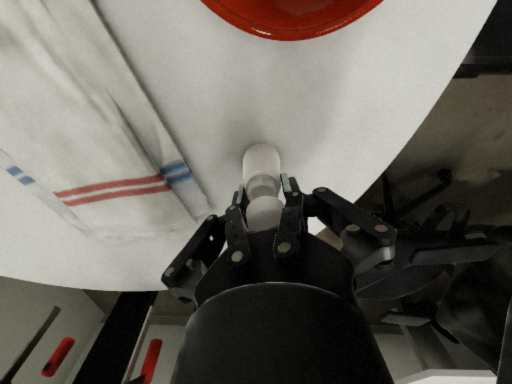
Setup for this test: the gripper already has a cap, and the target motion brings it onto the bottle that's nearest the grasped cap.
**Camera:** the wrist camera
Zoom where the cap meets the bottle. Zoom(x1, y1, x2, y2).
zoom(220, 150, 320, 250)
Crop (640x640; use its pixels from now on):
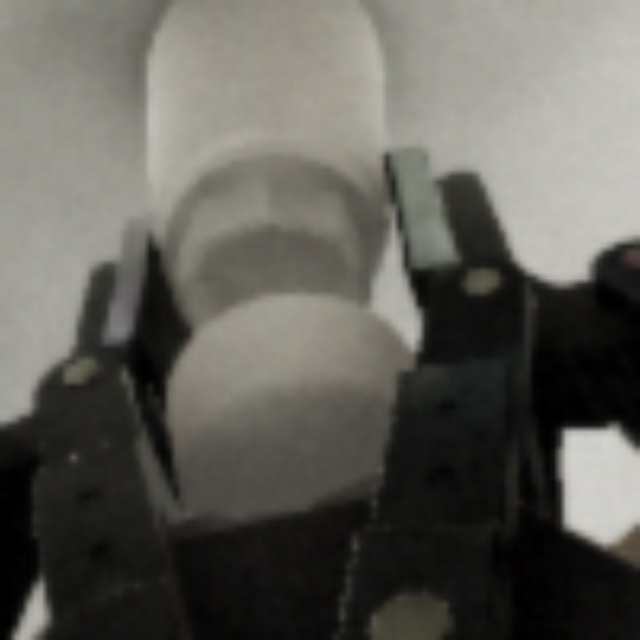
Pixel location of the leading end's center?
[295, 404]
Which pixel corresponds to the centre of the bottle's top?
[273, 297]
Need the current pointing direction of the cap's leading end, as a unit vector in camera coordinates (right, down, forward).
[0.00, -0.55, 0.83]
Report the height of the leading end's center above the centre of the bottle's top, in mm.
21 mm
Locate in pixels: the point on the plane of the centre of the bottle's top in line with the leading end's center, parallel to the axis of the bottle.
[287, 299]
